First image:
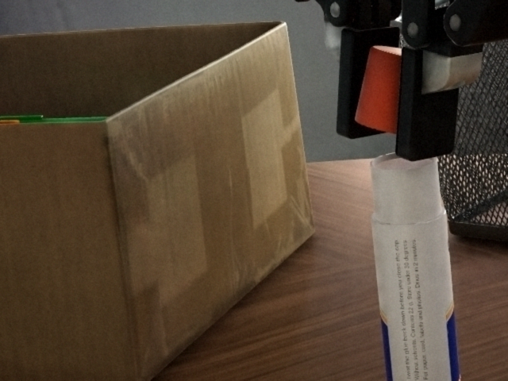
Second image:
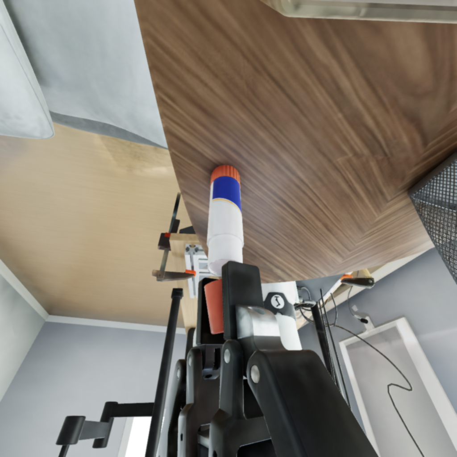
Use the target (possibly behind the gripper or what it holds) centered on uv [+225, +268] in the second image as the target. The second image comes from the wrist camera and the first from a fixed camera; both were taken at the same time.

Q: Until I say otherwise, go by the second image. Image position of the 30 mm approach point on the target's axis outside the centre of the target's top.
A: (225, 316)

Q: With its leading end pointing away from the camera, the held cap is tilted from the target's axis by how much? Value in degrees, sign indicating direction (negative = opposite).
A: -15

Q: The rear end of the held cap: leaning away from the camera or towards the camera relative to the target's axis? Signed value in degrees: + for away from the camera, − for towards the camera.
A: 15

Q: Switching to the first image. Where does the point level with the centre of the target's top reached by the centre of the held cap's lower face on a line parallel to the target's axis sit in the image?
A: (395, 159)

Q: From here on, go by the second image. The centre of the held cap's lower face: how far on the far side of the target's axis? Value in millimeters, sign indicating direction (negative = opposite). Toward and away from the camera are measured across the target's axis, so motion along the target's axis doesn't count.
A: -2.9

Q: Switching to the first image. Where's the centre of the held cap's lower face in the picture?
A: (392, 127)

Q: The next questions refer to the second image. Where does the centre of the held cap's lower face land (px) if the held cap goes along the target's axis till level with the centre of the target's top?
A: (226, 266)

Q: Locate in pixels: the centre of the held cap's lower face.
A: (226, 282)

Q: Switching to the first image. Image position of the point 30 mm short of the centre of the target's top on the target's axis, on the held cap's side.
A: (395, 75)

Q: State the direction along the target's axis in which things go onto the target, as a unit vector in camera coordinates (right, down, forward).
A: [0.11, 0.95, 0.28]

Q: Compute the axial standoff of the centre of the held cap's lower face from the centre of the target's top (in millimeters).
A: 11.4

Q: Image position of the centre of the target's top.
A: (403, 160)

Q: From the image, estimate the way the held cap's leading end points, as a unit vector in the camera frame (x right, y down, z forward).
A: [-0.19, 0.96, 0.20]

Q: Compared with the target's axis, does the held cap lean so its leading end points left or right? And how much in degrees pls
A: 17° left

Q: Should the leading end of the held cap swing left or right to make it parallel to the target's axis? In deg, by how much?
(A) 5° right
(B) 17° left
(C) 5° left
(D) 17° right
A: D
